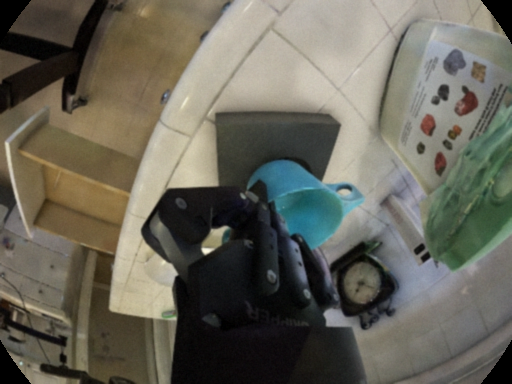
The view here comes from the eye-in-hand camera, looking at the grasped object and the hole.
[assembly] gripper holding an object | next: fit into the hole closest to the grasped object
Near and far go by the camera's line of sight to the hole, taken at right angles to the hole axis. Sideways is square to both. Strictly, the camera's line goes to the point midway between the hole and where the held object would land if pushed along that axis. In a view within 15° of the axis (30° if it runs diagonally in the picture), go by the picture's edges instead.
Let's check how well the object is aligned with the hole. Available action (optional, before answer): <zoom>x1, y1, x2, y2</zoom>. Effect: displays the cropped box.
<zoom>180, 100, 350, 270</zoom>
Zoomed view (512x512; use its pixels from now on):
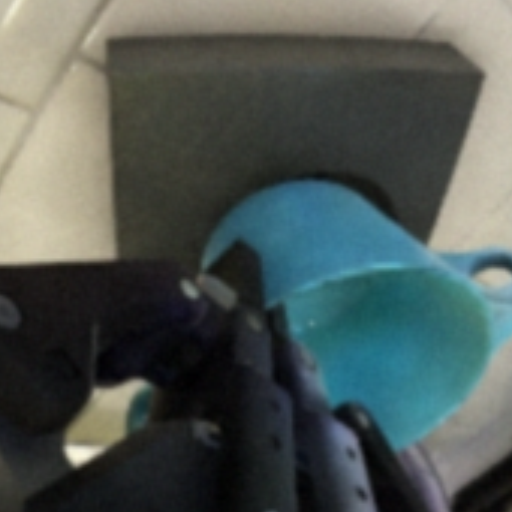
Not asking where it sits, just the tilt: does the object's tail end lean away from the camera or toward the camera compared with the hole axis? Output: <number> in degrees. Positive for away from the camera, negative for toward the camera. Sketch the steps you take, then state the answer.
Leading end at [292, 254]
50 mm back along its center line: [333, 355]
If it were straight, that would be at [336, 360]
The difference has a component of 5.3 px toward the camera
At about 1.73 px/mm, that's 5.3 / 1.73 = 3.1 mm
Its tail end leans asin(3.1 / 50) = 4° that way, so its leading end points away from the camera
=> -4
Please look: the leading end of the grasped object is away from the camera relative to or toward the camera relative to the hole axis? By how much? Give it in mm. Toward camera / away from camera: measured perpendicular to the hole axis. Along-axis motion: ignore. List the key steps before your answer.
Leading end at [292, 254], hole at [310, 250]
Gap along the axis ≈ 14.4 mm
Pushed straight in, it lands at [281, 230]
Its miss has a component of 30.7 px toward the camera
Scale that way ≈ 1.78 px/mm
Offset = 30.7 / 1.78 = 17.2 mm
=> Toward, 17.2 mm
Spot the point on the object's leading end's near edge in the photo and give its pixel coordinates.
[261, 188]
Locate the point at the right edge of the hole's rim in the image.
[397, 212]
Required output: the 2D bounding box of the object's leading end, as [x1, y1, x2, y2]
[203, 178, 376, 319]
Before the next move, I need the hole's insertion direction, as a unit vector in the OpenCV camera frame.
[-0.21, -0.69, 0.69]
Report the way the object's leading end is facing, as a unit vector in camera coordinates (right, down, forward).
[-0.19, -0.65, 0.73]
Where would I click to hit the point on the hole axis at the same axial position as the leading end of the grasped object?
[322, 275]
